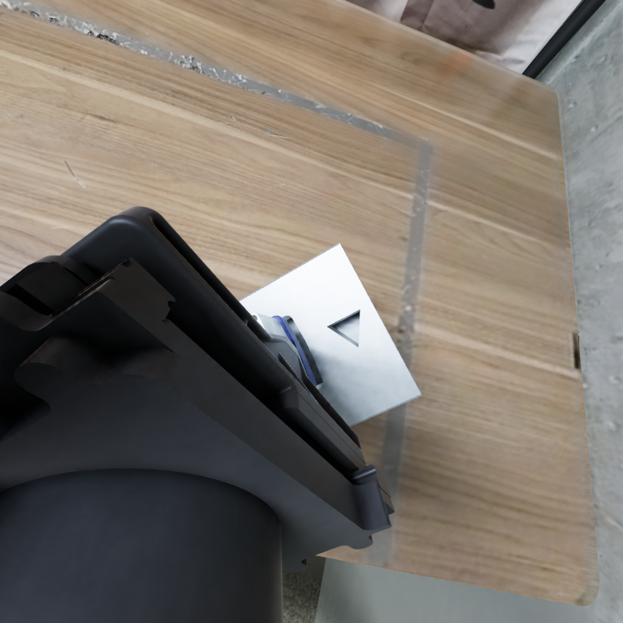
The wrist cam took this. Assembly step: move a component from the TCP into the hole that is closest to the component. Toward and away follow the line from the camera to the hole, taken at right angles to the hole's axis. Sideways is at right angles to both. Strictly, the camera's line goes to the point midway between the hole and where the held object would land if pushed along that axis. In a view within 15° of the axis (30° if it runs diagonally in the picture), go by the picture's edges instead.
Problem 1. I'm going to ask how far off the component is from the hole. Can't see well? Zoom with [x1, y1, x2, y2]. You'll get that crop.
[200, 280, 380, 460]
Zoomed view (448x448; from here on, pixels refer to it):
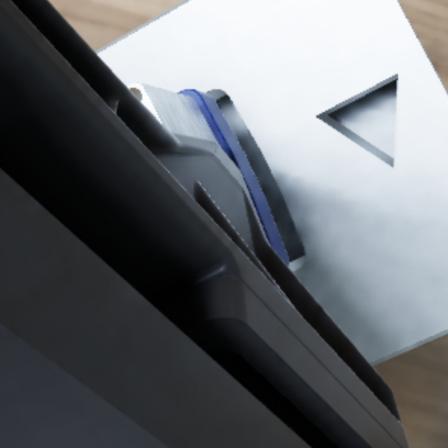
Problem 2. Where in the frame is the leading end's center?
(212, 197)
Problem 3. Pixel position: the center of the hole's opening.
(224, 192)
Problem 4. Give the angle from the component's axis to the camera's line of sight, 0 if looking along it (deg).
22 deg
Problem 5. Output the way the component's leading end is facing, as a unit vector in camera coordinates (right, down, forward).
[0.28, 0.14, 0.95]
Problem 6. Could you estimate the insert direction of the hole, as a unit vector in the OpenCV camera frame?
[0.22, 0.03, 0.97]
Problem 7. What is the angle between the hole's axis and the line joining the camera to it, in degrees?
19 deg
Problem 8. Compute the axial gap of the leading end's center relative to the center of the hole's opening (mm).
5.9 mm
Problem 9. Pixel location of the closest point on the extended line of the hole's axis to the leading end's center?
(218, 195)
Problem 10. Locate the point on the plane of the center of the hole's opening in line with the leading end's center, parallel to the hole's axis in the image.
(219, 194)
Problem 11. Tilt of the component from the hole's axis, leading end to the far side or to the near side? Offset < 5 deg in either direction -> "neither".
neither
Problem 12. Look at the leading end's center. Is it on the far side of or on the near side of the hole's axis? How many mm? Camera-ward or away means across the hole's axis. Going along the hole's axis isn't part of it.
Far side, 1.7 mm
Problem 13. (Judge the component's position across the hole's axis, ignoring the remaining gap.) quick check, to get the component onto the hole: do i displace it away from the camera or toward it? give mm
toward the camera, 1.7 mm
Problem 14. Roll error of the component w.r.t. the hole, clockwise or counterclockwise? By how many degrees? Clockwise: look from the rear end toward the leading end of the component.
Counterclockwise, 1 deg
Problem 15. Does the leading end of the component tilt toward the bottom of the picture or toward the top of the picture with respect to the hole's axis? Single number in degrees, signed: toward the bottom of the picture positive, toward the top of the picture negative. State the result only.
+7
